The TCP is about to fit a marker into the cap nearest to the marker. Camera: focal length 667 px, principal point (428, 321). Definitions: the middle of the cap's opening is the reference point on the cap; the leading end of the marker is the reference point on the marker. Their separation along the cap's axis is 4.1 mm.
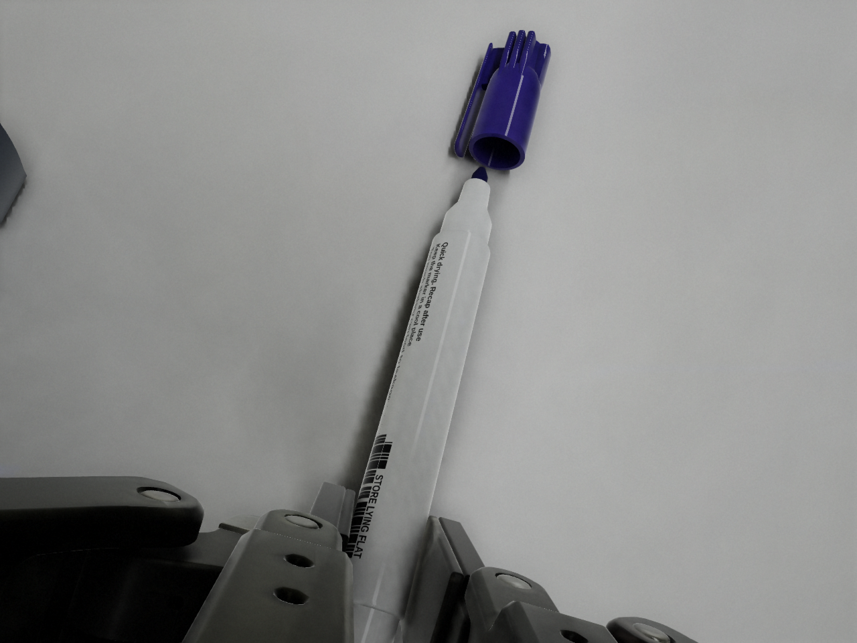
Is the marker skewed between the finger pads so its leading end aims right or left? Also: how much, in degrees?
1° right
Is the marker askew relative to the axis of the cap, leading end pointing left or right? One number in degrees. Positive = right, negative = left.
-1
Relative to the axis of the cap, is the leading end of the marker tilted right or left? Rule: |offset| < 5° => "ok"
ok
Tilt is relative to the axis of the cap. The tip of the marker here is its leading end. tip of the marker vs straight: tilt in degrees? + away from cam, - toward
+9°
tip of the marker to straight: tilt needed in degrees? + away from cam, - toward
-9°
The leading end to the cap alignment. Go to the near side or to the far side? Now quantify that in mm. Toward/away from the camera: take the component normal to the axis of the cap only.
2.5 mm to the near side
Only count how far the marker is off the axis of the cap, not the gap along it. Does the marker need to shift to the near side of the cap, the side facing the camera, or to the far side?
near
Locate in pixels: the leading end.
(482, 167)
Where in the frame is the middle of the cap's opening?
(496, 153)
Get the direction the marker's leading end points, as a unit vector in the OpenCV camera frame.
[0.23, -0.83, 0.50]
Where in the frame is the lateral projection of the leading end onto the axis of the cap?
(493, 165)
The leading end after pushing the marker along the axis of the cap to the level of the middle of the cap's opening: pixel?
(485, 155)
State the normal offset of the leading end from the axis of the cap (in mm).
3.6
